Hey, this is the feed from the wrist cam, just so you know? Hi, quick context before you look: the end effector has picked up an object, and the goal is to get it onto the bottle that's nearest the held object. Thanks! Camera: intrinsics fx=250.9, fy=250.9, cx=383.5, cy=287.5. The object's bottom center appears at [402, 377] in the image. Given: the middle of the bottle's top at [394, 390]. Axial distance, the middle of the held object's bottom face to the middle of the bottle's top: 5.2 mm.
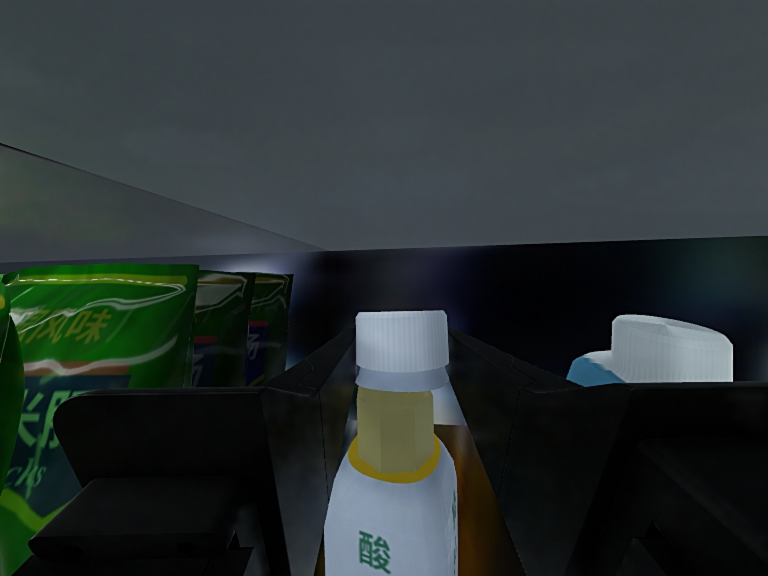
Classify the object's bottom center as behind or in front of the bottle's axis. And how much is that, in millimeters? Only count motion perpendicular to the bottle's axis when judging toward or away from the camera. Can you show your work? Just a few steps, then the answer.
Bottom at [402, 377], bottle at [394, 390]
Gap along the axis ≈ 5.2 mm
Pushed straight on, it lands at [402, 390]
Its miss has a component of 0.3 px toward the viewer
Scale that way ≈ 1.1 px/mm
Offset = 0.3 / 1.1 = 0.3 mm
So: In front, 0.3 mm
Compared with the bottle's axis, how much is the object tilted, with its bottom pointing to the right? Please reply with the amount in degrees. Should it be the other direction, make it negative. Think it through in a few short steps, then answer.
Bottom at [402, 377]
20 mm back along its center line: [401, 327]
If it were straight, that would be at [401, 327]
The difference has a component of 0.4 px to the left
At about 2.48 px/mm, that's 0.4 / 2.48 = 0.2 mm
Its upper end leans asin(0.2 / 20) = 1° that way, so its bottom points to the right
So: 1
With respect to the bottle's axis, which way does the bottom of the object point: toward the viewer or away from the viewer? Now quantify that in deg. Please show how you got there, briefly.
If it were straight, the object would be seen about 68° from end-on
It's seen about 76° from end-on
Its upper end leans 76 - 68 = 8° away from the viewer, so its bottom points toward the viewer
So: Toward, 8 degrees
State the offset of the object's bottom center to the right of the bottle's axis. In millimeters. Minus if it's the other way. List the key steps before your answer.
Bottom at [402, 377], bottle at [394, 390]
Gap along the axis ≈ 5.2 mm
Pushed straight on, it lands at [402, 390]
Its miss has a component of 8.7 px to the right
Scale that way ≈ 2.49 px/mm
Offset = 8.7 / 2.49 = 3.5 mm
So: 3.5
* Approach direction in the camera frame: [0.02, 1.00, 0.04]
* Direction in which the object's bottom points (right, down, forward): [0.02, 1.00, -0.09]
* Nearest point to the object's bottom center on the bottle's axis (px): [393, 377]
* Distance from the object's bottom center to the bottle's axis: 3.5 mm
